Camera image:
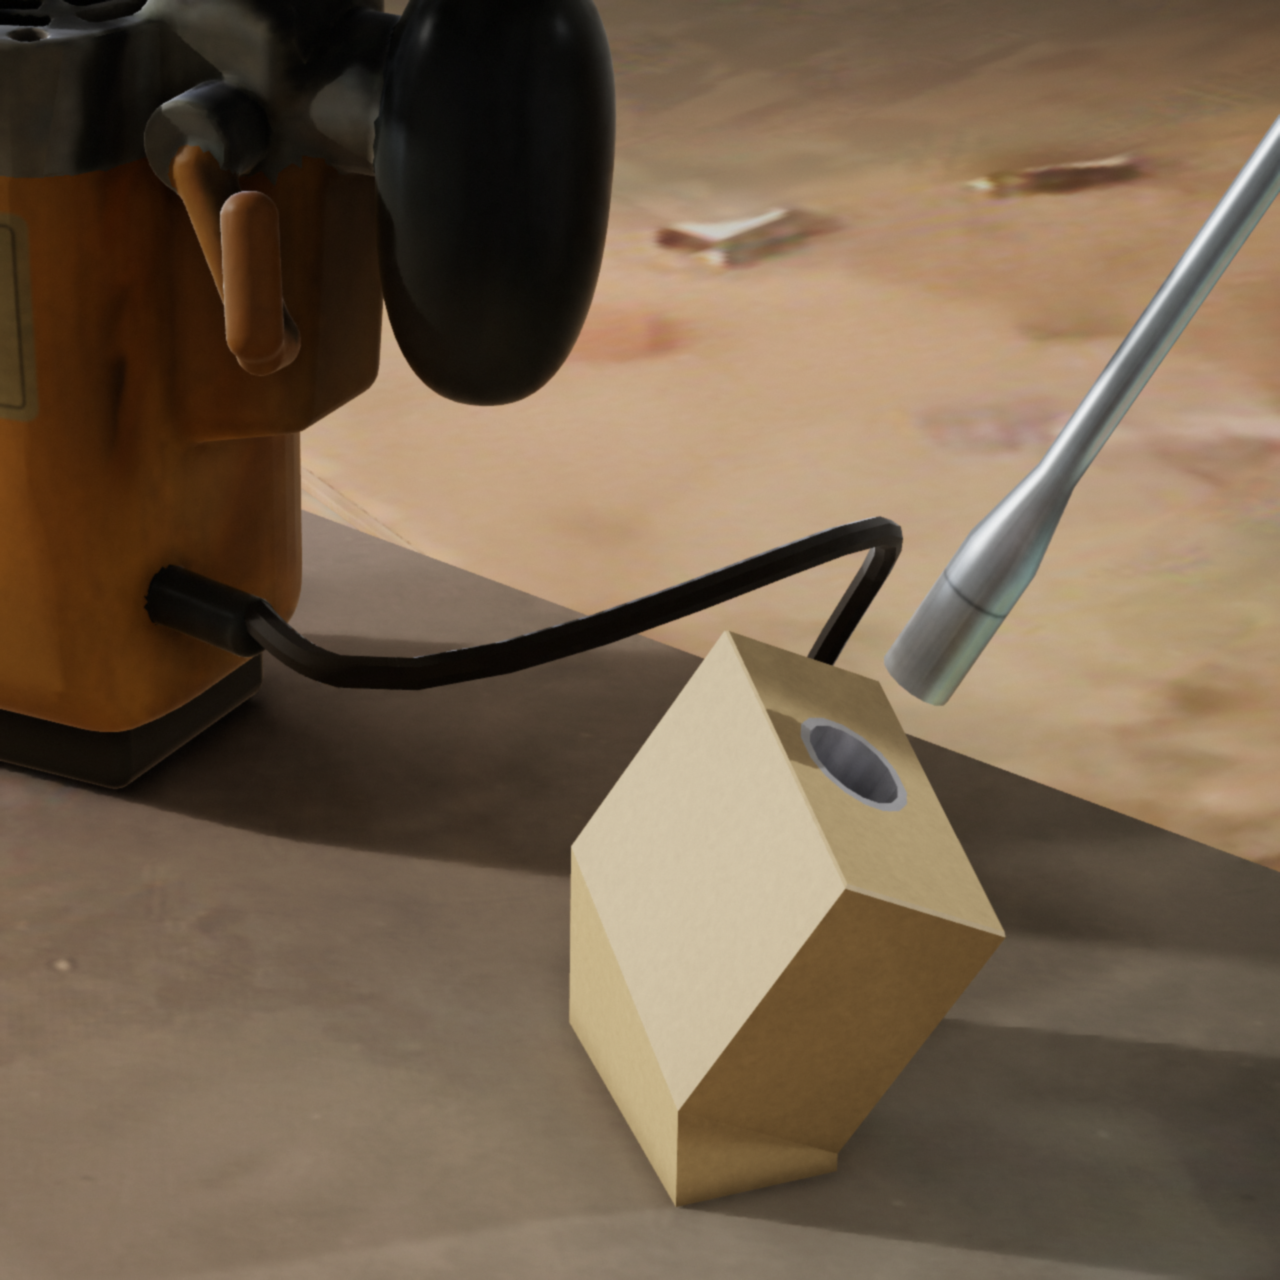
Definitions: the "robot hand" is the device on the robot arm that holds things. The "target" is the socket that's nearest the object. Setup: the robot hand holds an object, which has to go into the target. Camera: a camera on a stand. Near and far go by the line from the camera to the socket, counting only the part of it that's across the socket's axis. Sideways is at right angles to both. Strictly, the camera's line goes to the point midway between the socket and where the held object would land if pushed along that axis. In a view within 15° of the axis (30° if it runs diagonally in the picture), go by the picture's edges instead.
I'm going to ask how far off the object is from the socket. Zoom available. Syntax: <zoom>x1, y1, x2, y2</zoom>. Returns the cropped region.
<zoom>640, 460, 1160, 980</zoom>
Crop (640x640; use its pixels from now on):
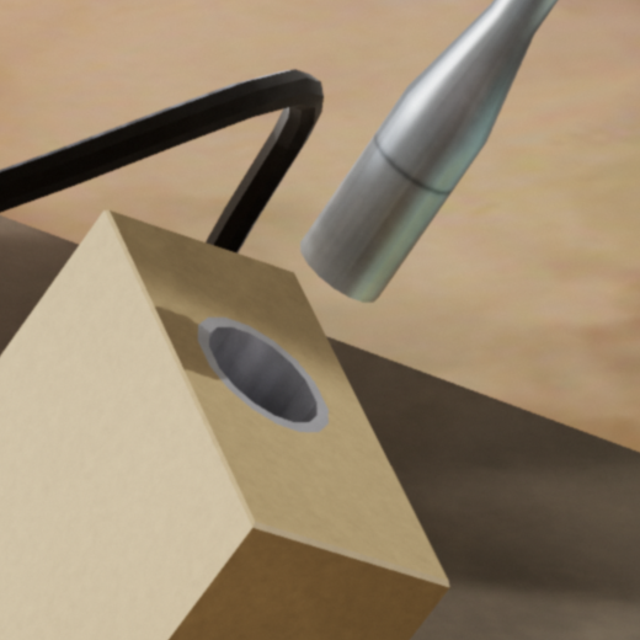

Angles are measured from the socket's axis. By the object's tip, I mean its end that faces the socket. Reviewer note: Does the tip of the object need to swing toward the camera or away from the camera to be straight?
The tip needs to swing 3° away from the camera.

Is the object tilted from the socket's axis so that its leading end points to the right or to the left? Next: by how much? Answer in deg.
right, 3°

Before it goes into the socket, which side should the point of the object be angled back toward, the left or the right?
It should be angled back toward the left.

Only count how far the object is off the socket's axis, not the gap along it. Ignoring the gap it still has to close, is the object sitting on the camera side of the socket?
No

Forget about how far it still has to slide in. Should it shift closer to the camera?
Yes
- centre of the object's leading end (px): [338, 271]
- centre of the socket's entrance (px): [263, 374]
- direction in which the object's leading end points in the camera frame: [-0.50, 0.79, 0.37]
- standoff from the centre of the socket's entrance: 19.5 mm
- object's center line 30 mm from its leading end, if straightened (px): [450, 120]
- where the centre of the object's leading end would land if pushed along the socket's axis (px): [267, 367]
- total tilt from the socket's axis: 4°
